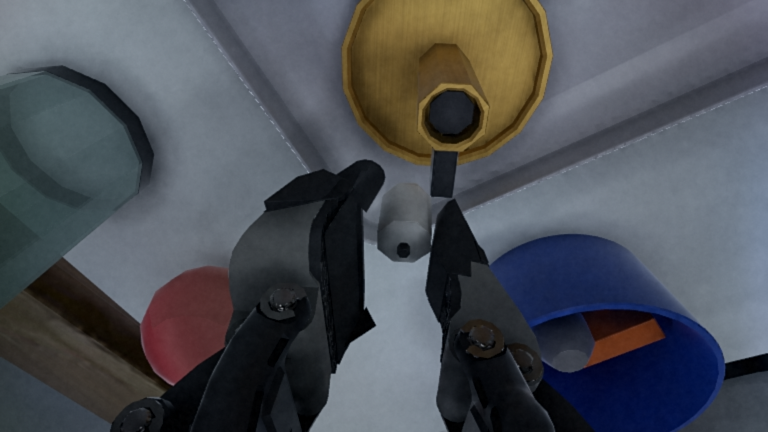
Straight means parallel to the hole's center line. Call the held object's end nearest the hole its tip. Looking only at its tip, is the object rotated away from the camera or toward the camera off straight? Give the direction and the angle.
Toward the camera, 5°

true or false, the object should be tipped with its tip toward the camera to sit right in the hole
false

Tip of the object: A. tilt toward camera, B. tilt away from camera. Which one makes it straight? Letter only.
B

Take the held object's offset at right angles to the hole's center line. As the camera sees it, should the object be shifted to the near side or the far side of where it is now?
the near side

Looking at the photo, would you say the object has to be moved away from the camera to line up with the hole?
No

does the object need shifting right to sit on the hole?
yes
